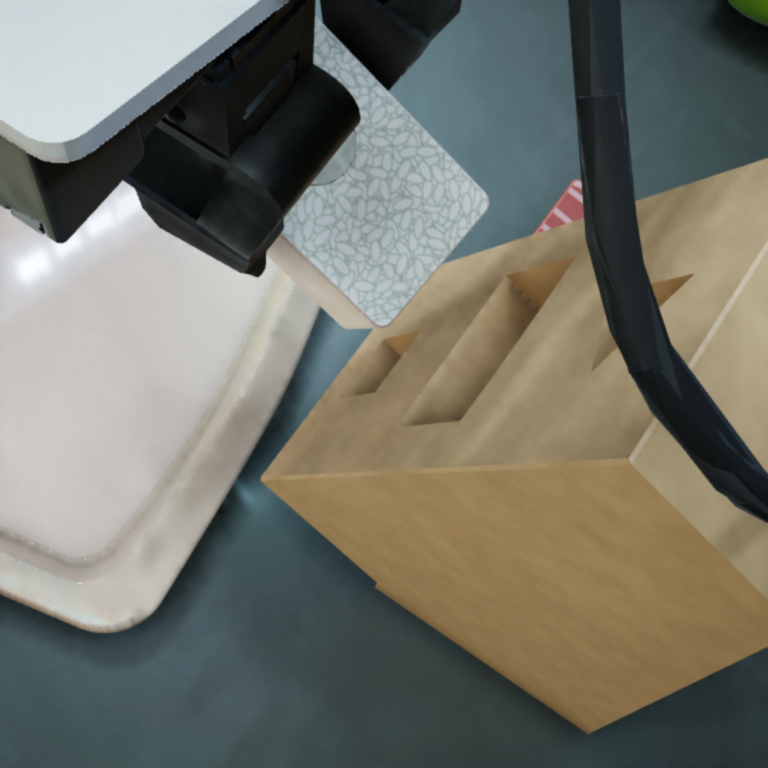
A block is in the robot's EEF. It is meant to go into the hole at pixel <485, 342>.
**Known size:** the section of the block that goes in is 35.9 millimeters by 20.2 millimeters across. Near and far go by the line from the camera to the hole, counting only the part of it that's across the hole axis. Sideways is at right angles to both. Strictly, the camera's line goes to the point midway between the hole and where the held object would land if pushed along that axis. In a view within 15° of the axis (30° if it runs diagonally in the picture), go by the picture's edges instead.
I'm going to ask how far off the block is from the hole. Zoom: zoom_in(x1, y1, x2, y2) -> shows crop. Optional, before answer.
zoom_in(270, 100, 700, 530)
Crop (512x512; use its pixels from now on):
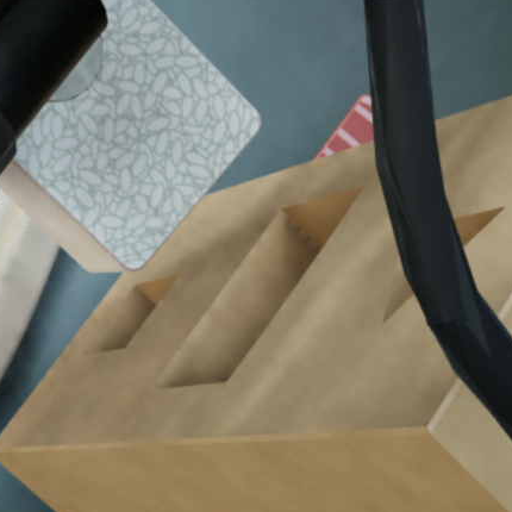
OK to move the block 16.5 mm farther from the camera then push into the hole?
Not yet. That move goes the wrong way. Roll the block 9 degrees counterclockwise, as seen from its rear end. Shift the block 16.5 mm closer to the camera. Then slide it straight in.
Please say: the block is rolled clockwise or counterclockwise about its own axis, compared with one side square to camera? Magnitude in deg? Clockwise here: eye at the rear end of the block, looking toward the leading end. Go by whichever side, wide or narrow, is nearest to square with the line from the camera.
Counterclockwise, 18 degrees
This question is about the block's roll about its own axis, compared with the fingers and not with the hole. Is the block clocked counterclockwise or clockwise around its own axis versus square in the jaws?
Clockwise
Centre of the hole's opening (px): [256, 289]
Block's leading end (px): [180, 202]
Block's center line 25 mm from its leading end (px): [77, 100]
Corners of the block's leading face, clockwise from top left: [219, 133], [267, 122], [137, 277], [97, 278]
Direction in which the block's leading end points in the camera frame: [0.70, 0.66, 0.28]
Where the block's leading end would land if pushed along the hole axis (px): [240, 261]
